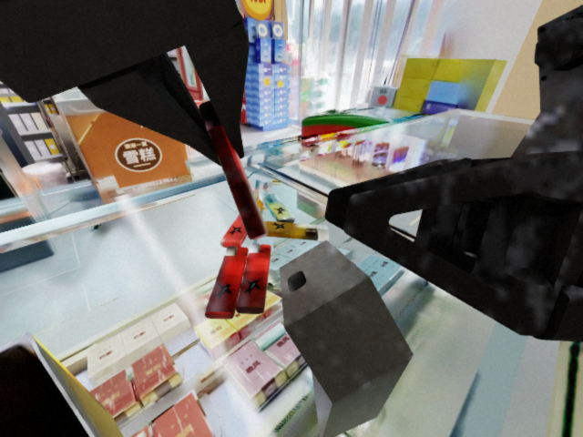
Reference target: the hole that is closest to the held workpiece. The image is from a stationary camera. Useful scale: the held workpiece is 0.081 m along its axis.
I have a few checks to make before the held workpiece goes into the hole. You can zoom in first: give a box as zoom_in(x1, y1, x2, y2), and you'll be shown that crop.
zoom_in(80, 100, 330, 350)
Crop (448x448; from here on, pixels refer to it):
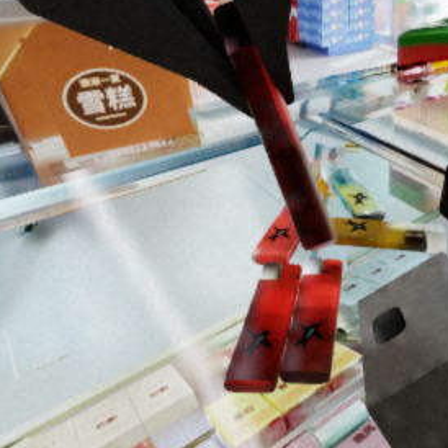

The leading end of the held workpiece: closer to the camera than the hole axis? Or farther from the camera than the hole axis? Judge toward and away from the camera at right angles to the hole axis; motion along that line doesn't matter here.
farther

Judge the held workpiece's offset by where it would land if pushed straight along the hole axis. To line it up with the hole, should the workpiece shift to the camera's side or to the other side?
the camera's side

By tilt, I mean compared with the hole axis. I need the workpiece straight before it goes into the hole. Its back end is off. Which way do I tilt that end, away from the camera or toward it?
Toward the camera.

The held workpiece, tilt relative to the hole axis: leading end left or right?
left

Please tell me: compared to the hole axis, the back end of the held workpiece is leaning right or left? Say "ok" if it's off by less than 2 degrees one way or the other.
right

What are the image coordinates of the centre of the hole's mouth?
(388,324)

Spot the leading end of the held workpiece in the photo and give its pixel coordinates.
(322,246)

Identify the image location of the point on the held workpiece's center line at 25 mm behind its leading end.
(295,174)

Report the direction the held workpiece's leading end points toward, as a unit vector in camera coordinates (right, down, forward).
[0.37, 0.93, -0.08]

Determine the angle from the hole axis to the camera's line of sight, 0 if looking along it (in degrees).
69.9

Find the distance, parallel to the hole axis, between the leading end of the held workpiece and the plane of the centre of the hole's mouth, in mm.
31.2 mm

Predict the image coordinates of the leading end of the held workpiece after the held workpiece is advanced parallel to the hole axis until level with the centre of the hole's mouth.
(372,327)

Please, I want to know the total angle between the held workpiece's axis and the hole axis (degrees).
14.9
